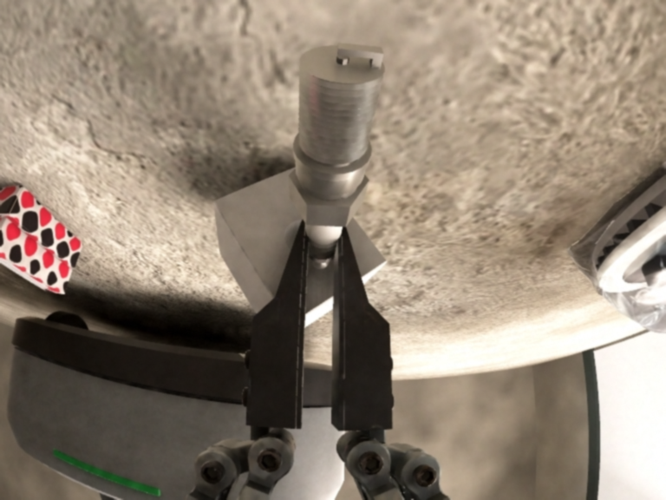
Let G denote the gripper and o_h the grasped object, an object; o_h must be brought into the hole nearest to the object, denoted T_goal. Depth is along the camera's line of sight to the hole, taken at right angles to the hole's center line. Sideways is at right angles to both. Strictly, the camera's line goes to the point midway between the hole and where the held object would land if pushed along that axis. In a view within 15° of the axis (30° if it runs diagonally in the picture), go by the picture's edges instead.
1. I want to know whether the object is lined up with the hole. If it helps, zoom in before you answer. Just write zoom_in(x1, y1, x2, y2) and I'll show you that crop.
zoom_in(230, 190, 450, 410)
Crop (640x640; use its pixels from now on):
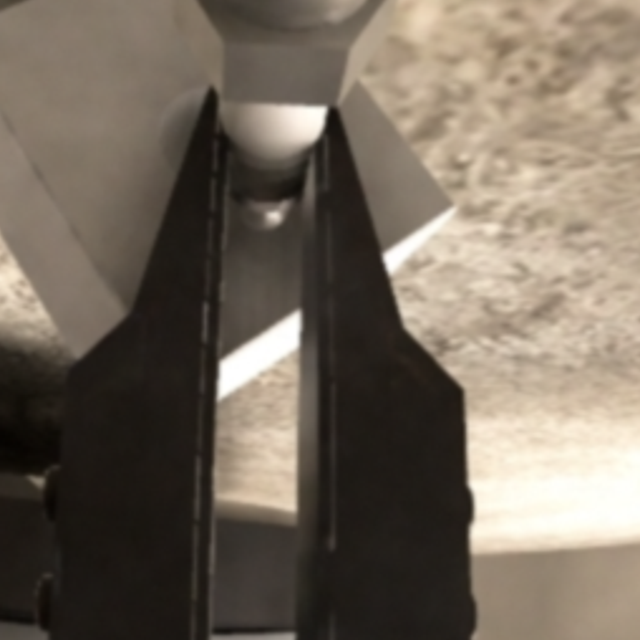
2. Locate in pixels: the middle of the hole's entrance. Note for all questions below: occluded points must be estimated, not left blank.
(217, 137)
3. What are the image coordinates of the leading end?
(262, 209)
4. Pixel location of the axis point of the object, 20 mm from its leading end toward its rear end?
(271, 122)
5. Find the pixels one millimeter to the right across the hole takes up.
7.9
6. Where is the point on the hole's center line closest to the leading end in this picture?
(221, 126)
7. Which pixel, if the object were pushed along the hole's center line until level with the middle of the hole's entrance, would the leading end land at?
(256, 218)
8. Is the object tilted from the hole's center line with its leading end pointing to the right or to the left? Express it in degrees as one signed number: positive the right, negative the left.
11
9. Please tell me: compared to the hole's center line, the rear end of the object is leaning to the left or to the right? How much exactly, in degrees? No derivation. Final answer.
11° left
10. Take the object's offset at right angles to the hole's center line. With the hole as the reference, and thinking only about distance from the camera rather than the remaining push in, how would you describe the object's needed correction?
Further from the camera
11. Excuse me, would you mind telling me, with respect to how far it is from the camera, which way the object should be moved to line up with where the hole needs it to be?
Farther from the camera
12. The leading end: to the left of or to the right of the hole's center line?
right
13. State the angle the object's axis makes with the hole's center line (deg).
11
